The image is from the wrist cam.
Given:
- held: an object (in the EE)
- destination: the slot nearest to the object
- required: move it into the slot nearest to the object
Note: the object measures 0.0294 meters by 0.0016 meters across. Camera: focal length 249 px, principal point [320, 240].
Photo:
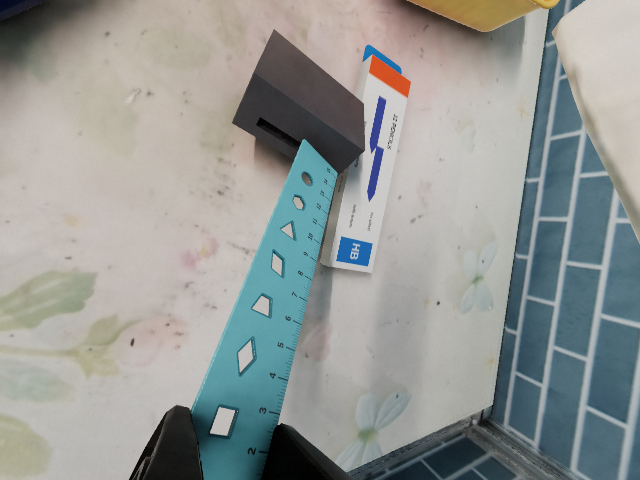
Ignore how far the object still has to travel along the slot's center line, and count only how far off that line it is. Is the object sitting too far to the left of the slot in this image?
No
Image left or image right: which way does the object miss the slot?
Image right
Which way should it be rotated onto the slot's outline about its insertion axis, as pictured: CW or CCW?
CCW
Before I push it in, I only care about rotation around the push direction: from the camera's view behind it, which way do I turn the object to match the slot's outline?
Counterclockwise
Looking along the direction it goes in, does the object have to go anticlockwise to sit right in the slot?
Yes
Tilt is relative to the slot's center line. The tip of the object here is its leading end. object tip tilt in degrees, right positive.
7
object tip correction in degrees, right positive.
-7
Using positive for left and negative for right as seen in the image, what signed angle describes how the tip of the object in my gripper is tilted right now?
-7°
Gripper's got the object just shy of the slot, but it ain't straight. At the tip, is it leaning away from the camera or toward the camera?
Away
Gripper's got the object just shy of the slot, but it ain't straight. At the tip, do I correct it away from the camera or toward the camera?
Toward
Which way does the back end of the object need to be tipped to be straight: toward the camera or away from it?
The back end needs to be tipped away from the camera.
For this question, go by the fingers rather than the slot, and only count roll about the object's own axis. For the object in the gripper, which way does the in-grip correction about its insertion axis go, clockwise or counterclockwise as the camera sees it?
counterclockwise
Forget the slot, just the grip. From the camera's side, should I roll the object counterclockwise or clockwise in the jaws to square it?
counterclockwise
